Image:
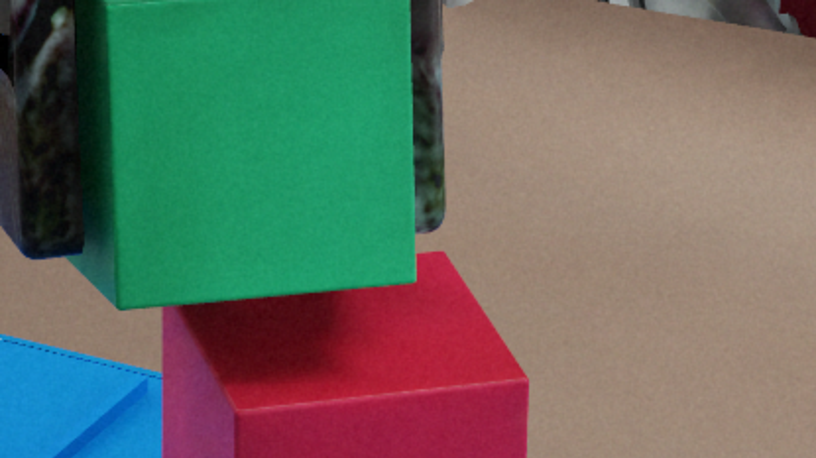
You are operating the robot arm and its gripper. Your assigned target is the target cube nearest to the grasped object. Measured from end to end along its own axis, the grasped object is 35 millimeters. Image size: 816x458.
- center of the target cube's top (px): (343, 327)
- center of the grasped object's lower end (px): (229, 263)
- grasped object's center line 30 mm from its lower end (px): (221, 9)
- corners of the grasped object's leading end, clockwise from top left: (47, 242), (334, 217), (417, 284), (117, 312)
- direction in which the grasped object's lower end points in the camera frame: [0.01, 0.96, 0.27]
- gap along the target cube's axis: 0.0088 m
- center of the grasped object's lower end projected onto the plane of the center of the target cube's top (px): (229, 330)
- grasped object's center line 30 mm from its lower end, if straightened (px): (231, 26)
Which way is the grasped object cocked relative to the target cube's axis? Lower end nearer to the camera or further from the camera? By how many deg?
nearer, 12°
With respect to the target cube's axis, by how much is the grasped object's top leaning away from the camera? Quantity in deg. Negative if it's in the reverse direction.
12
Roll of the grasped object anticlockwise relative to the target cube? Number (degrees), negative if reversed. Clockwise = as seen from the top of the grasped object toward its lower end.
0
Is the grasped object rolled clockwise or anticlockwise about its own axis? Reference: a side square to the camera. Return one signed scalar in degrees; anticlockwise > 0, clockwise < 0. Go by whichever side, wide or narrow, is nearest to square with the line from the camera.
14
